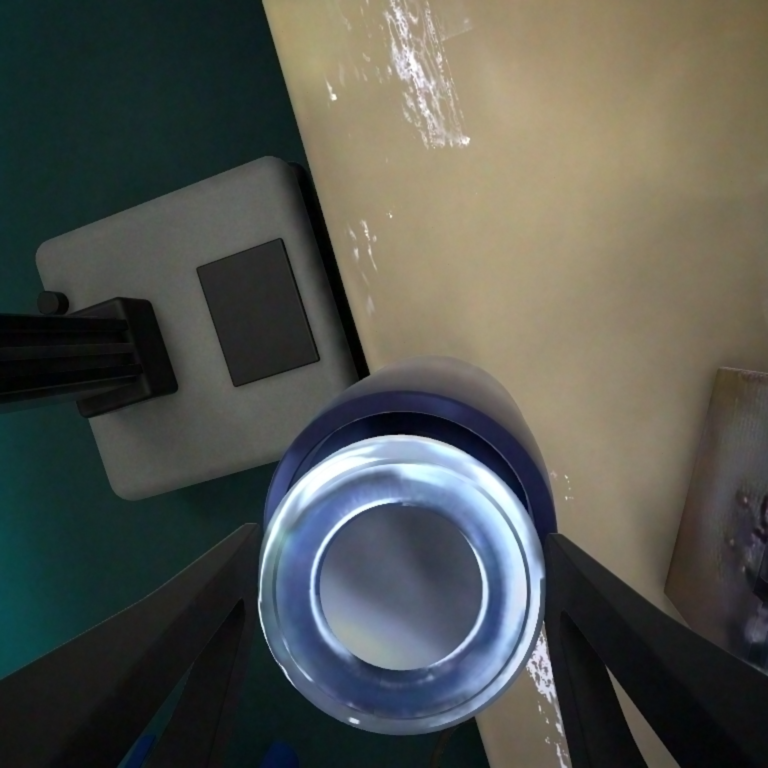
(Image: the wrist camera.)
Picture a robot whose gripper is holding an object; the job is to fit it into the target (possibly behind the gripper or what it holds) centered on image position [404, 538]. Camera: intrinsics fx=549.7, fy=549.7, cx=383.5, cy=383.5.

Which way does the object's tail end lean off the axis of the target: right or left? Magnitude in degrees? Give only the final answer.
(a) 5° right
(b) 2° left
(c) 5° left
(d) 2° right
a
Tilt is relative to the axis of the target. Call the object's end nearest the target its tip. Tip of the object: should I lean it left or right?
Right.
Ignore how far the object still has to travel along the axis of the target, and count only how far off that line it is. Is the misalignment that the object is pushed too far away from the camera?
Yes
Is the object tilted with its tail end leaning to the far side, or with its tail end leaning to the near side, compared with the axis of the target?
near side
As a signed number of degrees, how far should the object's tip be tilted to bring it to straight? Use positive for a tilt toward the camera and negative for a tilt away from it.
+10°
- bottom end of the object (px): (400, 566)
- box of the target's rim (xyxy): [281, 411, 535, 658]
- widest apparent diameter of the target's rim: 259 px
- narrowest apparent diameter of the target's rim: 242 px
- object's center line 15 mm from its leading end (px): (400, 588)
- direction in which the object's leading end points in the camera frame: [0.02, 0.04, 1.00]
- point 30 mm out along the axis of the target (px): (386, 597)
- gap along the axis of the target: 8 mm
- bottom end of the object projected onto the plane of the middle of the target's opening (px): (404, 552)
